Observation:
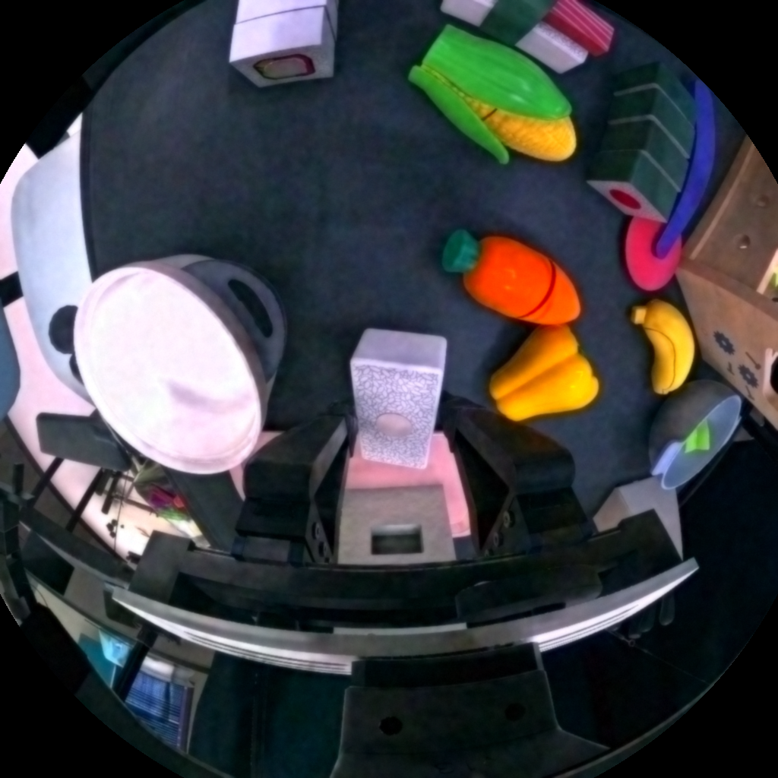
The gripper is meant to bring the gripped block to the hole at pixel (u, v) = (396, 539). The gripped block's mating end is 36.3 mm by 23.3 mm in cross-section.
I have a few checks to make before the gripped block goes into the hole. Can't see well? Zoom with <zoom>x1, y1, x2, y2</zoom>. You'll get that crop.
<zoom>190, 220, 570, 600</zoom>
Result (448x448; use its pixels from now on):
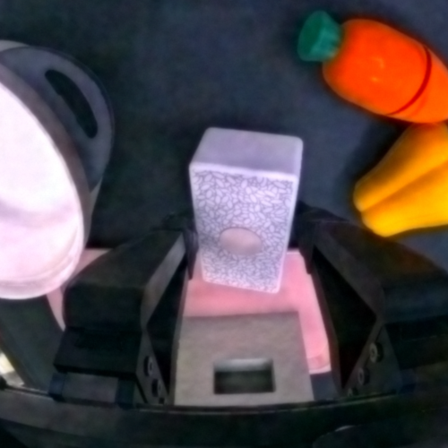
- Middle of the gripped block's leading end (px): (244, 268)
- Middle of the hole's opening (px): (243, 376)
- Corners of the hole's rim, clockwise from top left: (213, 360), (272, 358), (276, 392), (212, 394)
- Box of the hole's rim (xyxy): [212, 358, 276, 394]
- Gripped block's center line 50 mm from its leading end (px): (246, 193)
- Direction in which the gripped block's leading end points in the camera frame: [0.01, 0.71, 0.70]
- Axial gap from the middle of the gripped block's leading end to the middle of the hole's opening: 75.9 mm
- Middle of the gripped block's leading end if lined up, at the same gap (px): (245, 298)
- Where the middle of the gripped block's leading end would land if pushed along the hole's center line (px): (243, 350)
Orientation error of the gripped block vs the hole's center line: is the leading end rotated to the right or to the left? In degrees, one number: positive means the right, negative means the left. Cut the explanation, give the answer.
0
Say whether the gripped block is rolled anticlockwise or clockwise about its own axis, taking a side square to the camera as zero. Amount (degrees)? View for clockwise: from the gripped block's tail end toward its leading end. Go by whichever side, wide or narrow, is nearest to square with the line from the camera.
Clockwise, 10 degrees
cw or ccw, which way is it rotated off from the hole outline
cw
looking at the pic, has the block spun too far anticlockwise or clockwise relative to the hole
clockwise
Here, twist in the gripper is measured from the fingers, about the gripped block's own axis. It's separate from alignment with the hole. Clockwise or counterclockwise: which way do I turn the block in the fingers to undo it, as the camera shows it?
counterclockwise
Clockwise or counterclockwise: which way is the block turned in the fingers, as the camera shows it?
clockwise
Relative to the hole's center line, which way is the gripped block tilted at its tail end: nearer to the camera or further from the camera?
Nearer
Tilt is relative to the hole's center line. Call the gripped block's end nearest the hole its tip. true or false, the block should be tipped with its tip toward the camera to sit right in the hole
true
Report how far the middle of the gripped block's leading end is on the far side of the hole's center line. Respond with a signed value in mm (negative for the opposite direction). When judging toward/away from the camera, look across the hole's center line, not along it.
18.6
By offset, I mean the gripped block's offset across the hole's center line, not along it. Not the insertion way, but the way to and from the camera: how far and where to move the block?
18.6 mm closer to the camera
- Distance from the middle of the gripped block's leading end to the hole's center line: 18.6 mm
